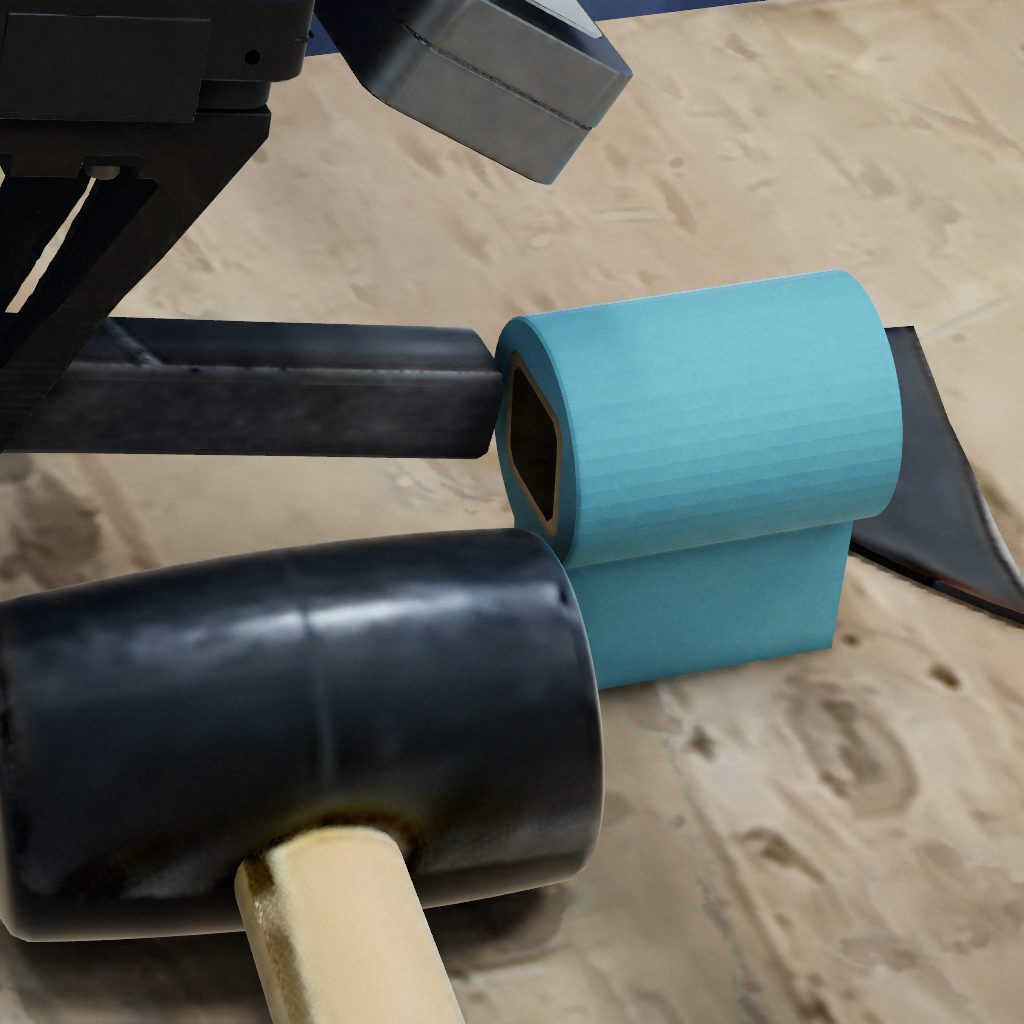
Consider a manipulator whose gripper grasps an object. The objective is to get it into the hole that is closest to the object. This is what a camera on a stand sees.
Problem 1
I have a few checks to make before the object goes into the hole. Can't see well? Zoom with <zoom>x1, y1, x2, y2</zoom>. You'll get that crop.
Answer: <zoom>140, 130, 650, 640</zoom>
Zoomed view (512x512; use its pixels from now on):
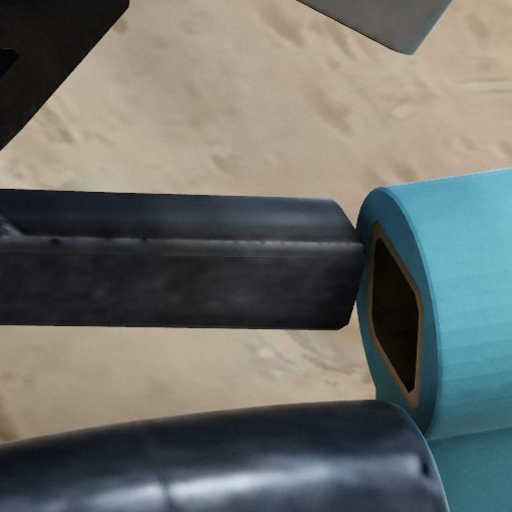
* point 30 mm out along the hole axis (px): [229, 341]
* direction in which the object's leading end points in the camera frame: [0.91, 0.00, 0.40]
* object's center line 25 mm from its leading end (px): [209, 262]

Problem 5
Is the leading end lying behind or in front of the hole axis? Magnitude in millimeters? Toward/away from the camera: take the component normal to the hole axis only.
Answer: 10 mm behind

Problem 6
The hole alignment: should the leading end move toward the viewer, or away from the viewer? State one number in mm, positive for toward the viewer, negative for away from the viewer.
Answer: 10
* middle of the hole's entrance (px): [394, 315]

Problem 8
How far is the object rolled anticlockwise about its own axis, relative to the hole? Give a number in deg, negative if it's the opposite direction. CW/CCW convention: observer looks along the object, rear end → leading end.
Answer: 1
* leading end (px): [342, 264]
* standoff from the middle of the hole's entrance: 5 mm

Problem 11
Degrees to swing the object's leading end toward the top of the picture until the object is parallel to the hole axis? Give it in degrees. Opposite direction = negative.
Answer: 9

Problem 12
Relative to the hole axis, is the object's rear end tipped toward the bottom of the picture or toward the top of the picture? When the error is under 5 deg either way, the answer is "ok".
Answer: up
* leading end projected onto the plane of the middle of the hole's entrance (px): [368, 260]
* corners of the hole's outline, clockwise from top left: [376, 229], [420, 302], [413, 401], [370, 327]

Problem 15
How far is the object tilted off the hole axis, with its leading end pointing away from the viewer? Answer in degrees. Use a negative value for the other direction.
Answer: 7

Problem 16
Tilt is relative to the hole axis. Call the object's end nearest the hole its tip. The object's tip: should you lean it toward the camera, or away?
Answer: toward
